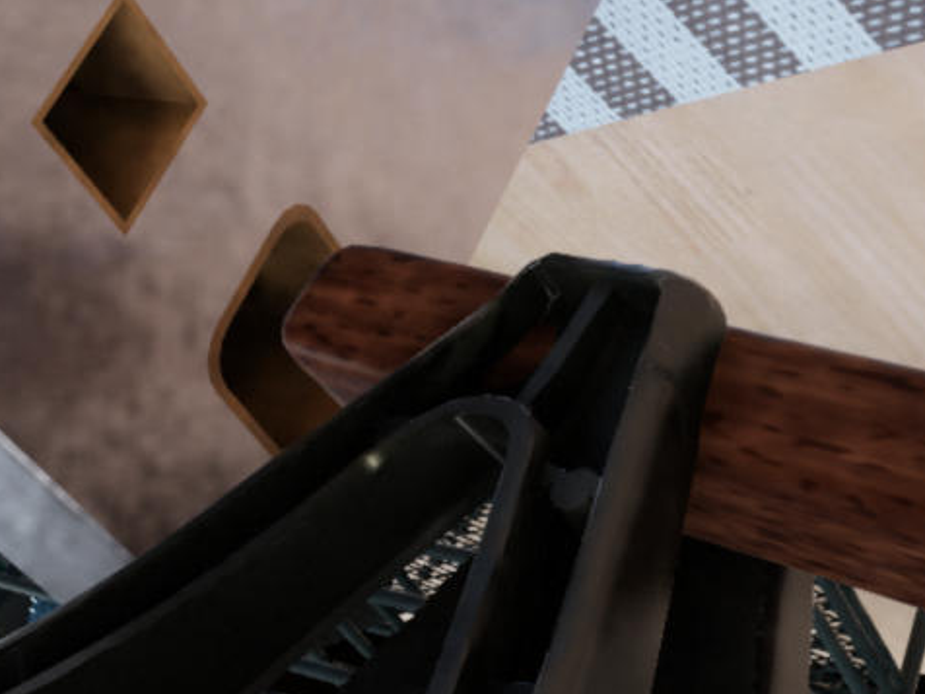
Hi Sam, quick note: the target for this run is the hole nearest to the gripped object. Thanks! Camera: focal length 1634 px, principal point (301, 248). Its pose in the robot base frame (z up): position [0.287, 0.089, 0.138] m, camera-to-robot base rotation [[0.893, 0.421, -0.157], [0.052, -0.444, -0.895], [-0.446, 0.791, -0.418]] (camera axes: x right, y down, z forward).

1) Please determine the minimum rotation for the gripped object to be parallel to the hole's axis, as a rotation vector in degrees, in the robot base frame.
[-5, 8, -11]
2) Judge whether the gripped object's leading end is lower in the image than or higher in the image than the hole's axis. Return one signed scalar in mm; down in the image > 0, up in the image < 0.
-1.8
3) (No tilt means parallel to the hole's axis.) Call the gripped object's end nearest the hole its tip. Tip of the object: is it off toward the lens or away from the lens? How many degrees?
Away from the lens, 15°
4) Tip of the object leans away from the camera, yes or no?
Yes
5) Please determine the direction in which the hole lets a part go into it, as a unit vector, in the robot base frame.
[-0.85, -0.52, 0.00]
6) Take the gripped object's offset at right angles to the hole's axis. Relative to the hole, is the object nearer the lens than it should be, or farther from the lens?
Nearer
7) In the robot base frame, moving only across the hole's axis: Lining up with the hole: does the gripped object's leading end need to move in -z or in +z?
-z
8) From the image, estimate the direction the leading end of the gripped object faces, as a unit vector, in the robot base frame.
[-0.72, -0.67, -0.16]
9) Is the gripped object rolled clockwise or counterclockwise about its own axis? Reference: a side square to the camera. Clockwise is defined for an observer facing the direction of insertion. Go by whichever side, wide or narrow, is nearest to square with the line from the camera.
Clockwise
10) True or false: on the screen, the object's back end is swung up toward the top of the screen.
False
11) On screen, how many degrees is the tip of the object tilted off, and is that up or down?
3°, up
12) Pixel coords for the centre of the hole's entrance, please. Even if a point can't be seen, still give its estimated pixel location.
(304, 347)
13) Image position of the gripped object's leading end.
(348, 334)
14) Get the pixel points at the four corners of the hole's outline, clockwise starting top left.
(298, 203), (388, 333), (309, 484), (206, 363)
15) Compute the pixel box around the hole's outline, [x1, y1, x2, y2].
[206, 203, 388, 484]
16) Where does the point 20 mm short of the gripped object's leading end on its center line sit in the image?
(524, 382)
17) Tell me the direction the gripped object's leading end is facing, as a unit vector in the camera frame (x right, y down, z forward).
[-0.61, -0.13, 0.78]
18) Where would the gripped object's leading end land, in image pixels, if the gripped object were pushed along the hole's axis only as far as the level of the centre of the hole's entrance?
(252, 315)
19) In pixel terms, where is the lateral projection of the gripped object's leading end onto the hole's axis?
(398, 366)
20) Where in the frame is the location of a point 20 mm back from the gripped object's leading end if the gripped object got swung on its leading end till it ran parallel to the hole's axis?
(566, 377)
